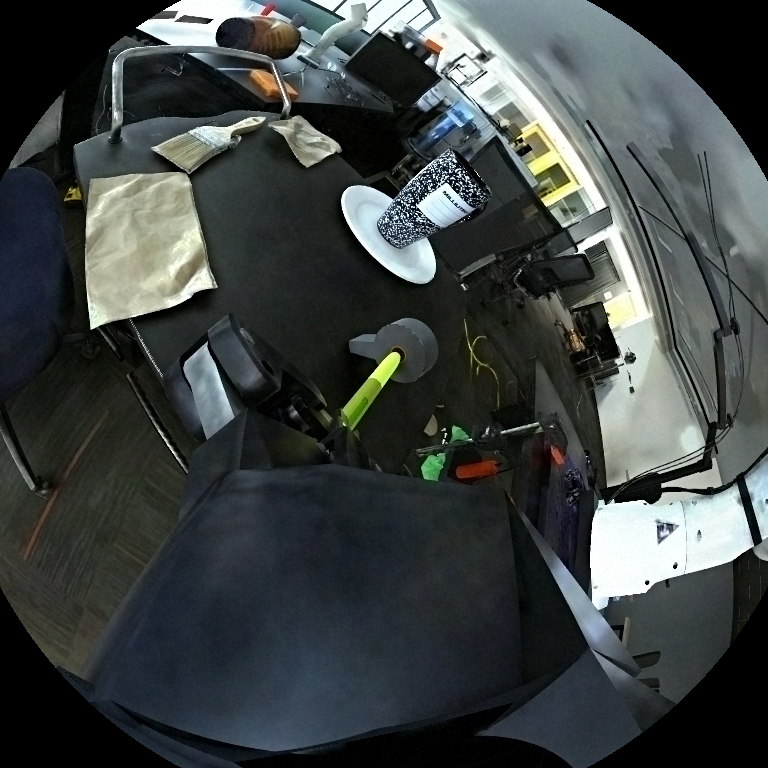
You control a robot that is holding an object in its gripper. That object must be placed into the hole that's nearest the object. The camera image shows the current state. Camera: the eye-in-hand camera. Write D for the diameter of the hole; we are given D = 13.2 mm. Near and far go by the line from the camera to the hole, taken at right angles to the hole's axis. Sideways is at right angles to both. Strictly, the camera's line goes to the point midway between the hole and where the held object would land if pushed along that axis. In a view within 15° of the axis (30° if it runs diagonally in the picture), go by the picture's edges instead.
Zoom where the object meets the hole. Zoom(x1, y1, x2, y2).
zoom(340, 310, 440, 410)
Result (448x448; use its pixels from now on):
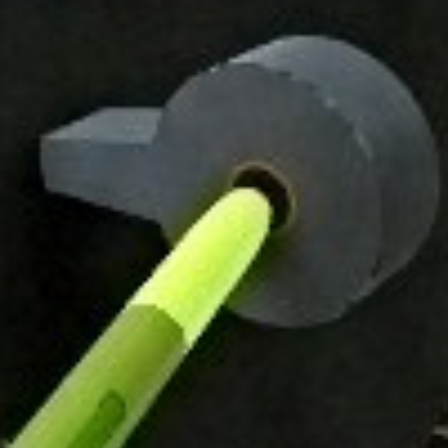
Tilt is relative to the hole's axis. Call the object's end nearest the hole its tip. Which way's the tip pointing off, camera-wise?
Away from the camera.
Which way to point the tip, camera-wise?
Toward the camera.
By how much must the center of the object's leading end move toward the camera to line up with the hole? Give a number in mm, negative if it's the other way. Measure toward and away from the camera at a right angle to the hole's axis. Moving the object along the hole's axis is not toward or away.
0.6
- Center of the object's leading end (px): (249, 208)
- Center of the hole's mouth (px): (260, 200)
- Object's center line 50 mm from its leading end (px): (152, 334)
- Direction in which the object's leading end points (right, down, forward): [0.35, -0.48, 0.81]
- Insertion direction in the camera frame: [0.56, -0.39, 0.73]
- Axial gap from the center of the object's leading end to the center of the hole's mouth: 3.4 mm
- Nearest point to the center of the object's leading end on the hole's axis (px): (251, 205)
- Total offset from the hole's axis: 0.7 mm
